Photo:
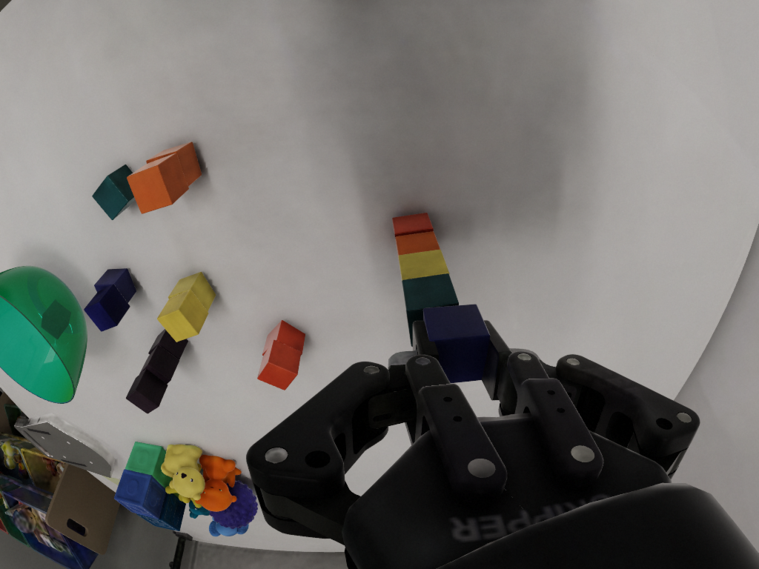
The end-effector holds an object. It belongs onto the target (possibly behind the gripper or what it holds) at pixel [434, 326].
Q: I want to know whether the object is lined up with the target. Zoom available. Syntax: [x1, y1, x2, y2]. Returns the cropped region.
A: [370, 250, 500, 380]
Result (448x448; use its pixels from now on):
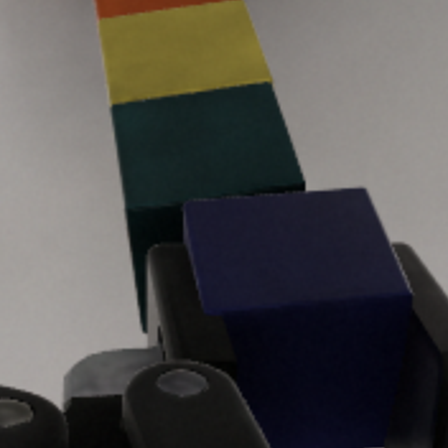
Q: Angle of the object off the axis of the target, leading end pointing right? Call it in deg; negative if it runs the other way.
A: 0
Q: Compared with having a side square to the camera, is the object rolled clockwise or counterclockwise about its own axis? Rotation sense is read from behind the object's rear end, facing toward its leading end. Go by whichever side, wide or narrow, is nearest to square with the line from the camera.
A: clockwise
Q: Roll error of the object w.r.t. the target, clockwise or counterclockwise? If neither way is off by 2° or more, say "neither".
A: clockwise
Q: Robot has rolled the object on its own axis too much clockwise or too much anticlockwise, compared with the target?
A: clockwise
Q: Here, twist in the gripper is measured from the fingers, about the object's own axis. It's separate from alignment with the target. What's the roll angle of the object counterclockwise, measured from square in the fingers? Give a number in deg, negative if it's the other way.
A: 5
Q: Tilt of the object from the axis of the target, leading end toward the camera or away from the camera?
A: away
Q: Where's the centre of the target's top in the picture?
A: (221, 263)
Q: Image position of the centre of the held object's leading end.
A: (274, 268)
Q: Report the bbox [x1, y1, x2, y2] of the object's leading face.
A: [182, 183, 367, 346]
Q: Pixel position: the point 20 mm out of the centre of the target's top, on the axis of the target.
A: (244, 364)
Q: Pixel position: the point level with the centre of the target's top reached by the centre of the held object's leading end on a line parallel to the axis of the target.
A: (268, 249)
